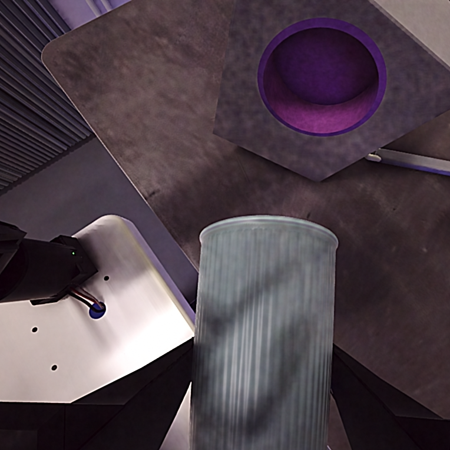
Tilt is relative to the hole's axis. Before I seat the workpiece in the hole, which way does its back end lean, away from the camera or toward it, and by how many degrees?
Toward the camera, by 11.6 degrees.
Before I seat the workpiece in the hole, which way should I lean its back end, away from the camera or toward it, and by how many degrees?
Away from the camera, by 11.6 degrees.
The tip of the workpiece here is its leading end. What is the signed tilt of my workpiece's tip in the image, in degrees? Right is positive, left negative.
-12.3°
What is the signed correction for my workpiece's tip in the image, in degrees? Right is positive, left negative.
12.3°
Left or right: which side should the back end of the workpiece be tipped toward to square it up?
Left
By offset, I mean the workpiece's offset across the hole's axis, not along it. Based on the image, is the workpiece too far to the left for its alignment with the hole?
Yes
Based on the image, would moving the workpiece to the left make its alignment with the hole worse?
Yes
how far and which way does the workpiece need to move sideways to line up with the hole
4 mm right
